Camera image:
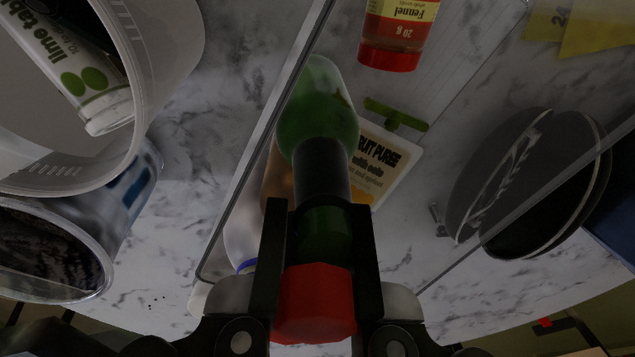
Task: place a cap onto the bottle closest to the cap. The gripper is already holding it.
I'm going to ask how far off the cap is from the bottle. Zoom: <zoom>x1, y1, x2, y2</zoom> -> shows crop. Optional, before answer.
<zoom>240, 180, 410, 350</zoom>
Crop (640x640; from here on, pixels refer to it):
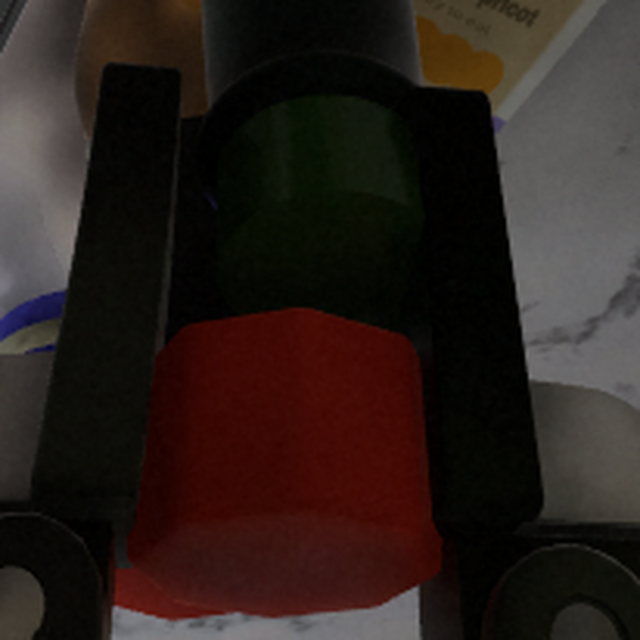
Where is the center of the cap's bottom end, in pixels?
[285, 382]
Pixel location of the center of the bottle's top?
[332, 272]
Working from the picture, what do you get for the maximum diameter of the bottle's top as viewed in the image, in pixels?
231
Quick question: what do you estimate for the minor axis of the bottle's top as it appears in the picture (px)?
152
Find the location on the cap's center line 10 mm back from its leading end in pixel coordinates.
[285, 506]
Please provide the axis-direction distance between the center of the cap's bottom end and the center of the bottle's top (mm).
7.1
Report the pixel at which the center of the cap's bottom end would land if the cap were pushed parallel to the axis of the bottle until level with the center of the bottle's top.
[282, 312]
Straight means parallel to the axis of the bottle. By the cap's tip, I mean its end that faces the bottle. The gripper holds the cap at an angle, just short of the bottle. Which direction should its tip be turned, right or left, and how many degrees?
Left, 2 degrees
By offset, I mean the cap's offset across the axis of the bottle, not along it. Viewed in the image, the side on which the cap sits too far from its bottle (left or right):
Left
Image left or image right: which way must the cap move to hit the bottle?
Image right
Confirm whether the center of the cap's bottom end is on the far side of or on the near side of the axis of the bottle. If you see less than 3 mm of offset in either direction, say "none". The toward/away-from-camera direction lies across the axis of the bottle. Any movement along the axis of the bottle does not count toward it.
Far side
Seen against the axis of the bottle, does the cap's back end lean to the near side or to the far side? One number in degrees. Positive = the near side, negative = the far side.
-8
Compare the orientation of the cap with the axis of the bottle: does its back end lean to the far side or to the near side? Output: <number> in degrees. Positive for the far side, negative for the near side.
8
